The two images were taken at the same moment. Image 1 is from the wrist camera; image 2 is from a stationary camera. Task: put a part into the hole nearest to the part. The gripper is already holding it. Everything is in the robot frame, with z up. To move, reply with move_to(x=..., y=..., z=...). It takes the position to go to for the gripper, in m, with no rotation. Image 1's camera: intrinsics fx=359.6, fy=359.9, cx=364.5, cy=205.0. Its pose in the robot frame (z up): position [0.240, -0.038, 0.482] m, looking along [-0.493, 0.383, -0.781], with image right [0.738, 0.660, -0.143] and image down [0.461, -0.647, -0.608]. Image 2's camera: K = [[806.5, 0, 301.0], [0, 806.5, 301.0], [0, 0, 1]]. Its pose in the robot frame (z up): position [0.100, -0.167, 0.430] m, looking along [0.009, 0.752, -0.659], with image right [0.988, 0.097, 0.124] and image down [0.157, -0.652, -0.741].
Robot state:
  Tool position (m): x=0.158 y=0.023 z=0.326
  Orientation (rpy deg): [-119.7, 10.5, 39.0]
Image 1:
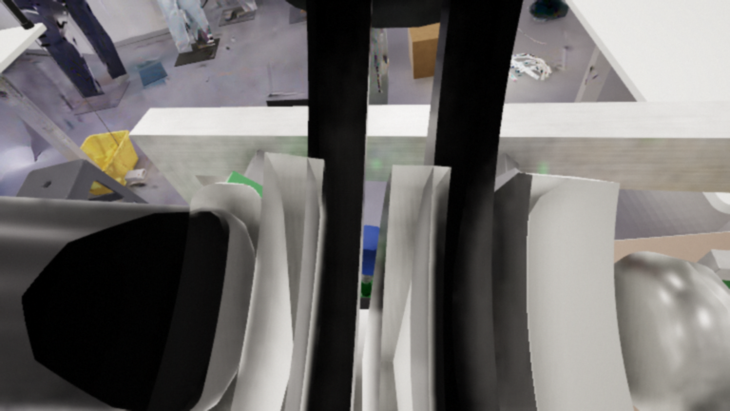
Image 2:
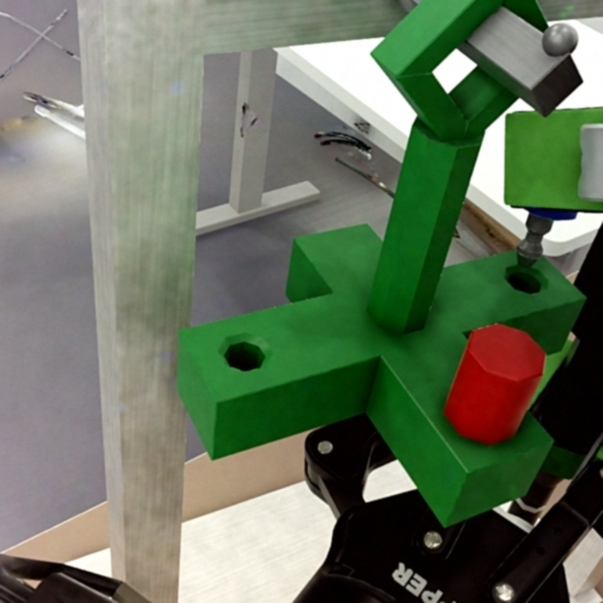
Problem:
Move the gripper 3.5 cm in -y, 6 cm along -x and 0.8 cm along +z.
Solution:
move_to(x=0.098, y=-0.012, z=0.334)

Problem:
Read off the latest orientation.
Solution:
[-119.7, 10.5, 39.0]

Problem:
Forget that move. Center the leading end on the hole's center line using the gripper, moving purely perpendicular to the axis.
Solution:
move_to(x=0.159, y=0.021, z=0.326)
